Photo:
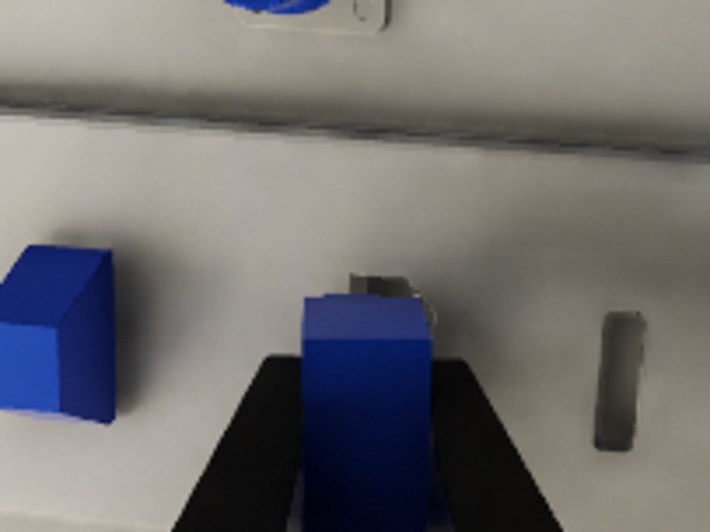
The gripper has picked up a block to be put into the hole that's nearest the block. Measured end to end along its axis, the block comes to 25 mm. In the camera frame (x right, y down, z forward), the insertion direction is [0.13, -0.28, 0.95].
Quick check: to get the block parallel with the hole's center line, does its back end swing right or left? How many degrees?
left, 13°
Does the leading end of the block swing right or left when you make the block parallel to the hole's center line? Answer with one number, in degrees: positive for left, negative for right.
-13
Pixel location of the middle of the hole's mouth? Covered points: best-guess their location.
(388, 356)
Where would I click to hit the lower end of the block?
(359, 363)
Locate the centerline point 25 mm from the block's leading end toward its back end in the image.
(365, 440)
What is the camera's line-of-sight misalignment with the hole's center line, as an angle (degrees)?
18°
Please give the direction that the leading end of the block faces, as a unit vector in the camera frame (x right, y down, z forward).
[-0.09, -0.33, 0.94]
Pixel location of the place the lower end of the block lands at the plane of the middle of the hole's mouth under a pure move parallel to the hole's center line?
(363, 357)
